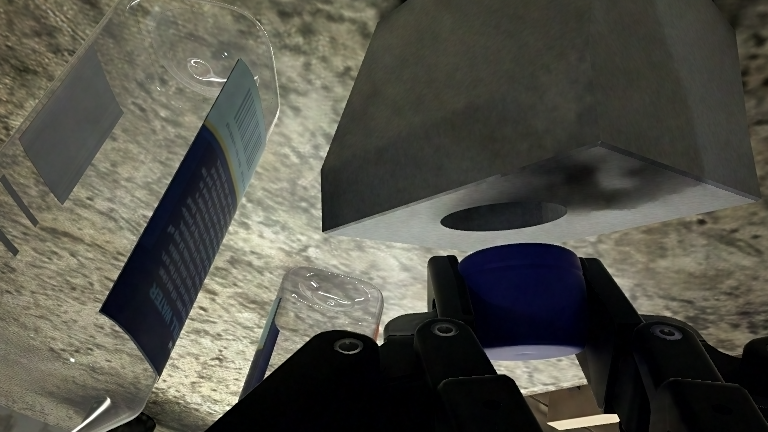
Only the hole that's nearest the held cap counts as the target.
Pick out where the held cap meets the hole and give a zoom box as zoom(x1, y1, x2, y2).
zoom(410, 150, 640, 380)
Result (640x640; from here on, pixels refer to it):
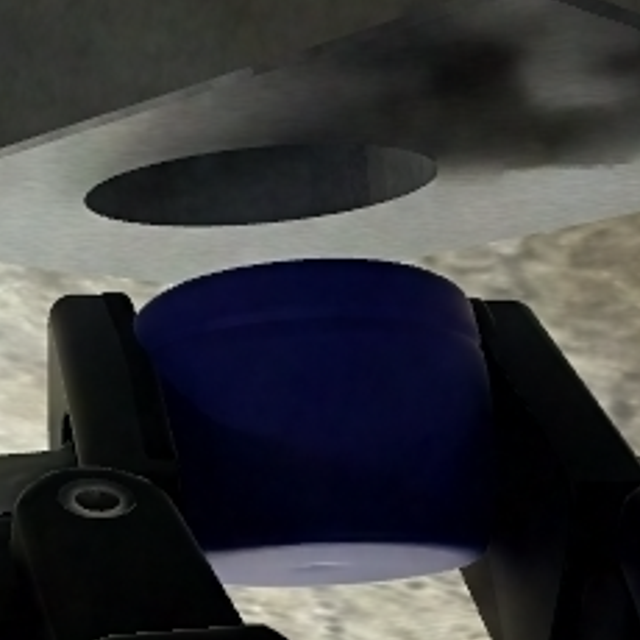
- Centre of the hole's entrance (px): [258, 189]
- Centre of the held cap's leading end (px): [296, 304]
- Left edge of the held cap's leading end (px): [131, 317]
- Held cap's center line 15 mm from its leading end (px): [312, 470]
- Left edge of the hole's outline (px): [85, 205]
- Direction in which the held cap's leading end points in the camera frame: [-0.02, -0.93, 0.35]
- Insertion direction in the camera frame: [-0.05, -0.97, 0.24]
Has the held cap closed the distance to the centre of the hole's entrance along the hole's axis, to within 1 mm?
No
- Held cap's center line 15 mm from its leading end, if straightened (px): [312, 472]
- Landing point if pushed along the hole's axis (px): [284, 185]
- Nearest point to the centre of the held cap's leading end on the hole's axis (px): [269, 307]
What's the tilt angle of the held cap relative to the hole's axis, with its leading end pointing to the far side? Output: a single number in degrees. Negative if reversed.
+7
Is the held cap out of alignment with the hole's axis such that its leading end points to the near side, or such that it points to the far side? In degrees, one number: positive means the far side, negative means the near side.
+7
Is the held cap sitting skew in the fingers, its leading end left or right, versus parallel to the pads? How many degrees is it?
2° left
